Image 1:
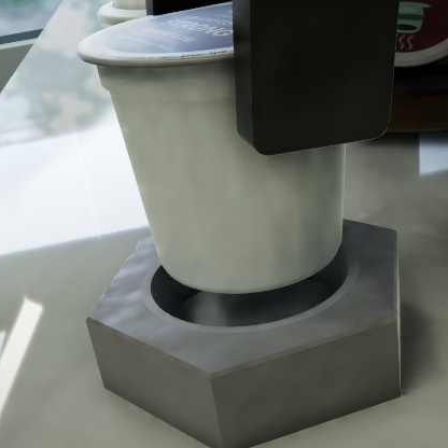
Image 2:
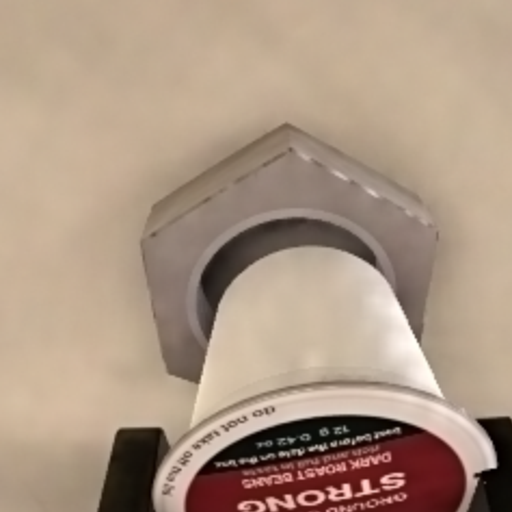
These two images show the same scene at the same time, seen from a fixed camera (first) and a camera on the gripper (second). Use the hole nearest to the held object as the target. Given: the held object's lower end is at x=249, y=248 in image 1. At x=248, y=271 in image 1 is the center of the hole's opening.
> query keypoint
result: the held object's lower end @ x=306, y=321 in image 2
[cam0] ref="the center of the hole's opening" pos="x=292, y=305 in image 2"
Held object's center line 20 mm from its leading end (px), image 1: x=238, y=155
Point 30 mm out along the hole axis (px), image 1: x=226, y=127
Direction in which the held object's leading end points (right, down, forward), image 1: [0.13, 0.89, 0.44]
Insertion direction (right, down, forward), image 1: [0.15, 0.89, 0.43]
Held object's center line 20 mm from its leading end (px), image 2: x=314, y=392
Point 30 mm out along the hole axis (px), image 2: x=305, y=413
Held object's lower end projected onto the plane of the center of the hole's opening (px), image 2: x=305, y=312
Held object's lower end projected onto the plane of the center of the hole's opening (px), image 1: x=252, y=263

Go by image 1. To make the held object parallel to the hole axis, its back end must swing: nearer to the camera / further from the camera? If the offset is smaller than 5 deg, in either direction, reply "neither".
neither

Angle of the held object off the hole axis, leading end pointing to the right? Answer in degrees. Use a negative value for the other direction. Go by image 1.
-1

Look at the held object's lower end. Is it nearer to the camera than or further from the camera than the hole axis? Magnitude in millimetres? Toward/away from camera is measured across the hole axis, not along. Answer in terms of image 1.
3 mm further

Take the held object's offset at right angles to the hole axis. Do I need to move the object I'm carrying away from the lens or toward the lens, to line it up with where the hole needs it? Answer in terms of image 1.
I need to move it toward the lens.

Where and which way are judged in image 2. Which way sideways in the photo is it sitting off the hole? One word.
right
